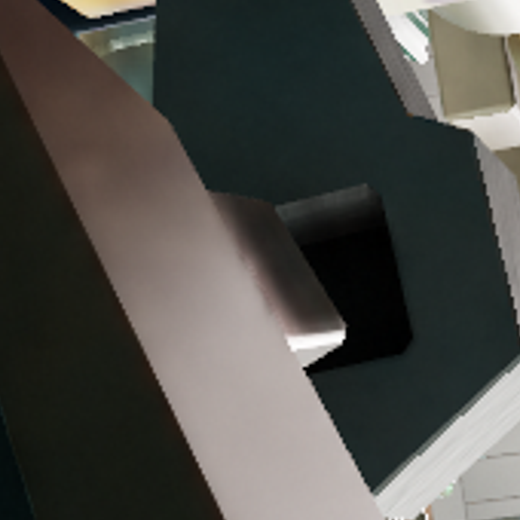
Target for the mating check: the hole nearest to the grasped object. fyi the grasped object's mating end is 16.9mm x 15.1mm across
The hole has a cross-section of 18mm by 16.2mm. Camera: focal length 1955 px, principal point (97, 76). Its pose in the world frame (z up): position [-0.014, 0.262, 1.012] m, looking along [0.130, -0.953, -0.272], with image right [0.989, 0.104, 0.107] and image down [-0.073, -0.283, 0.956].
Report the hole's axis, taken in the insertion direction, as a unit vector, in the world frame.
[0.45, -0.89, 0.00]

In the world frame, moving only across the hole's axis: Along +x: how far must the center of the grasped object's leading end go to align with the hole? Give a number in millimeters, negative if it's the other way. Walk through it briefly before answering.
Move down in the image ≈ -4.6 mm, along [-0.46, -0.23, 0.86]
Move farther from the camera ≈ -2.9 mm, along [-0.77, -0.39, -0.51]
x: -4.6 × -0.46 + -2.9 × -0.77 = 4.3 mm
Answer: 4.3

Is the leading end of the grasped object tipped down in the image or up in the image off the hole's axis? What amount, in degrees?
Up, 5°

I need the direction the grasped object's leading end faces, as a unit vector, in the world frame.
[0.42, -0.90, -0.13]

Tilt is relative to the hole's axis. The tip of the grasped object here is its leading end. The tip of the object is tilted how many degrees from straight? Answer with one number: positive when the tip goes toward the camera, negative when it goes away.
-5°

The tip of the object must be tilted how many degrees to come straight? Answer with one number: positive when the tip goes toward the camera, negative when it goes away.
+5°

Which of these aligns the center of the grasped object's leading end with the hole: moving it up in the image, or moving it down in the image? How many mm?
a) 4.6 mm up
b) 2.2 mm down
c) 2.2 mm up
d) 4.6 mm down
a

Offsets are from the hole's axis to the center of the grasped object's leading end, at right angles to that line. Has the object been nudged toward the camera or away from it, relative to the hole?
Away from it

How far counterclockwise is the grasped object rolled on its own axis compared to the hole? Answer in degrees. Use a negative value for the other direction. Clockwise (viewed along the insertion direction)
18

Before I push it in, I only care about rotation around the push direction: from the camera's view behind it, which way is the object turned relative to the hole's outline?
Counterclockwise
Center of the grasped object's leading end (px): (234, 312)
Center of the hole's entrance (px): (304, 286)
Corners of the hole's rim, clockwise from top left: (198, 226), (377, 180), (416, 350), (231, 392)
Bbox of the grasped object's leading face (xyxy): [118, 192, 356, 432]
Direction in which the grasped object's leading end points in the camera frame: [0.31, 0.10, 0.95]
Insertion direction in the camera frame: [0.36, 0.22, 0.91]
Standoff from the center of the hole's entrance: 7.5 mm
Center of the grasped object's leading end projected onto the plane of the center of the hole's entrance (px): (258, 321)
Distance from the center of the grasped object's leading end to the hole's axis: 5.5 mm
